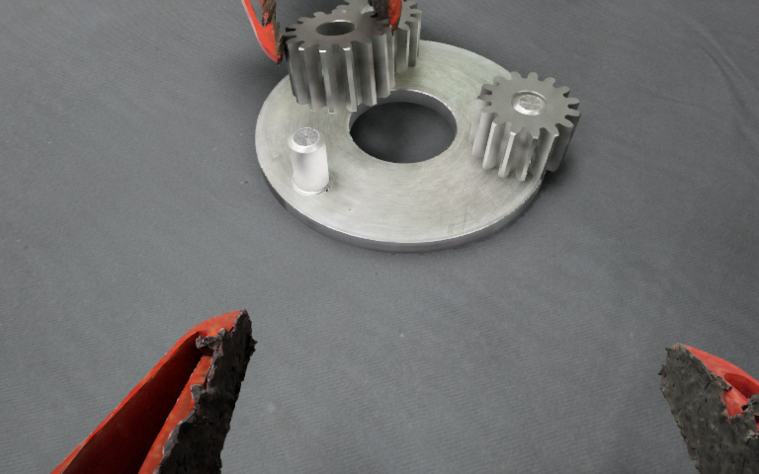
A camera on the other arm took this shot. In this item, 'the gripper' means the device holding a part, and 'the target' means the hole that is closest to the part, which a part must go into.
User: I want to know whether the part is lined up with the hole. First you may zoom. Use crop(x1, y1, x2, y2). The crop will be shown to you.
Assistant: crop(110, 0, 530, 420)
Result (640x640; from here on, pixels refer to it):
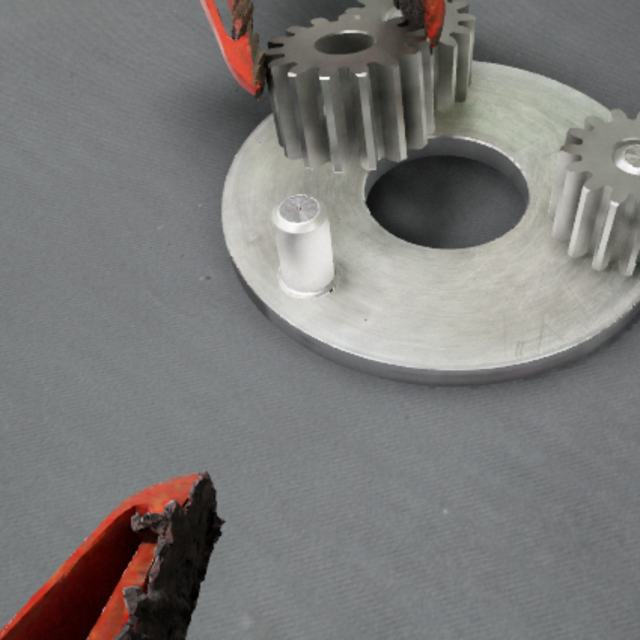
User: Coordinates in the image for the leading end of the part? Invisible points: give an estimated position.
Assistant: [356, 134]
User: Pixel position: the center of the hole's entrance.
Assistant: [446, 188]
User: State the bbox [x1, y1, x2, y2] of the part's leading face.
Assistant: [279, 100, 433, 173]
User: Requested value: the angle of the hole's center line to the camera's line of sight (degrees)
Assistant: 48.5
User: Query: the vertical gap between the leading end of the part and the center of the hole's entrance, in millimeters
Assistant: 27.2
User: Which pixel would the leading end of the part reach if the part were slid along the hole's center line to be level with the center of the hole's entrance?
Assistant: [361, 208]
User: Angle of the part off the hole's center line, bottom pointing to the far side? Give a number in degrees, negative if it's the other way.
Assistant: -11.5
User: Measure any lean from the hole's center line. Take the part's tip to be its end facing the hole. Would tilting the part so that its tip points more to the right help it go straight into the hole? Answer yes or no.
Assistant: no
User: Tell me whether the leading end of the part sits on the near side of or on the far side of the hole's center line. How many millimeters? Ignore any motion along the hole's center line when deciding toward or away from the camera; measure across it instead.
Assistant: 8.7 mm to the near side
